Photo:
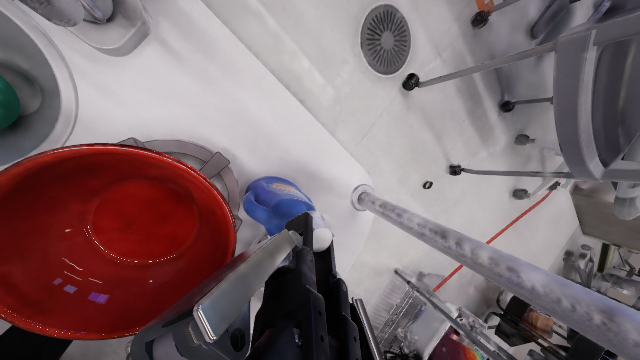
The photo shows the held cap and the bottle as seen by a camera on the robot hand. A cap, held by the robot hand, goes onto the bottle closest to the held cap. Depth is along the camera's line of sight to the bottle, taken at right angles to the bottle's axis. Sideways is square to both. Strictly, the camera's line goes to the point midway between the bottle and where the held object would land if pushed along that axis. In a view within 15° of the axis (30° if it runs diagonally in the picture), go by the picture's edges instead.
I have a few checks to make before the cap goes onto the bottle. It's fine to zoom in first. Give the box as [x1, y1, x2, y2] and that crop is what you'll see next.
[240, 150, 340, 250]
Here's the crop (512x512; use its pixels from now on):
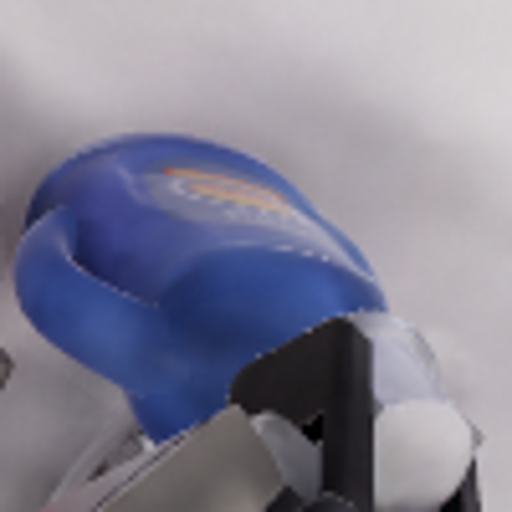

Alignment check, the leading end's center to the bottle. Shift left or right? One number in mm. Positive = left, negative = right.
10.2

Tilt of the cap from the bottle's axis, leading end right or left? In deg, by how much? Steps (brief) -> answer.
Leading end at (354, 386)
20 mm back along its center line: (401, 449)
If it were straight, that would be at (402, 444)
The difference has a component of 2.6 px left
At about 7.12 px/mm, that's 2.6 / 7.12 = 0.4 mm
Its tail end leans asin(0.4 / 20) = 1° that way, so its leading end points right
Answer: Right, 1°

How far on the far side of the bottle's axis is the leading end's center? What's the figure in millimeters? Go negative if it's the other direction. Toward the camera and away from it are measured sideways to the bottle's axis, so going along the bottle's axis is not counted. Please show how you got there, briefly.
Leading end at (354, 386), bottle at (286, 399)
Gap along the axis ≈ 14.4 mm
Pushed straight on, it lands at (326, 351)
Its miss has a component of 14.1 px toward the camera
Scale that way ≈ 5.09 px/mm
Offset = 14.1 / 5.09 = 2.8 mm
Answer: -2.8

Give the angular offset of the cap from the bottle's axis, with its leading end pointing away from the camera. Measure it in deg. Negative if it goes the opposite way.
-2
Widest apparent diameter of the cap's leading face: 167 px
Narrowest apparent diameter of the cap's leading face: 137 px
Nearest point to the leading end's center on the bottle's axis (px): (311, 438)
